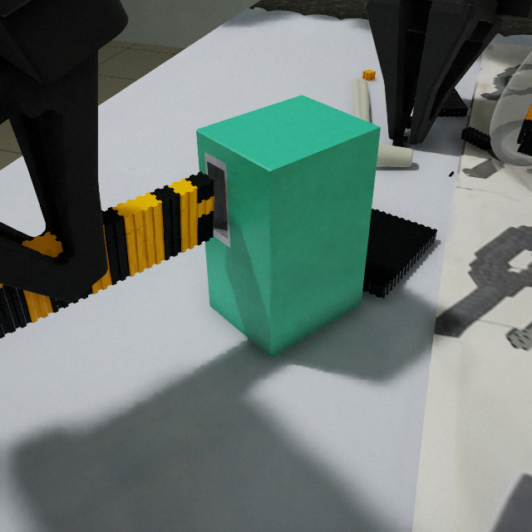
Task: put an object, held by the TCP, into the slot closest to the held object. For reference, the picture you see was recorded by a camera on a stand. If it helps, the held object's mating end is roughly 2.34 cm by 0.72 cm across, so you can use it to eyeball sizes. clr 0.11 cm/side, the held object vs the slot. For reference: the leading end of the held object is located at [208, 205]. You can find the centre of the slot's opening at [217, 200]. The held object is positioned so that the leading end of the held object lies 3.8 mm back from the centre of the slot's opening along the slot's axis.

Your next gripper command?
Roll the object 9° counterclockwise, as seen from its back end. Then guide it straight in.
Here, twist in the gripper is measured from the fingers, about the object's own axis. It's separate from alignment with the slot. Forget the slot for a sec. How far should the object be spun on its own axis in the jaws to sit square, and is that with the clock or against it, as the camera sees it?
8 degrees against the clock
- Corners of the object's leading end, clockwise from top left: [202, 170], [215, 181], [214, 237], [202, 226]
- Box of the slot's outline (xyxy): [206, 160, 228, 239]
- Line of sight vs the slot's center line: 61°
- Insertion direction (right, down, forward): [0.77, -0.38, 0.51]
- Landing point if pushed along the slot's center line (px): [217, 201]
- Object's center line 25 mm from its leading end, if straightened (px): [141, 232]
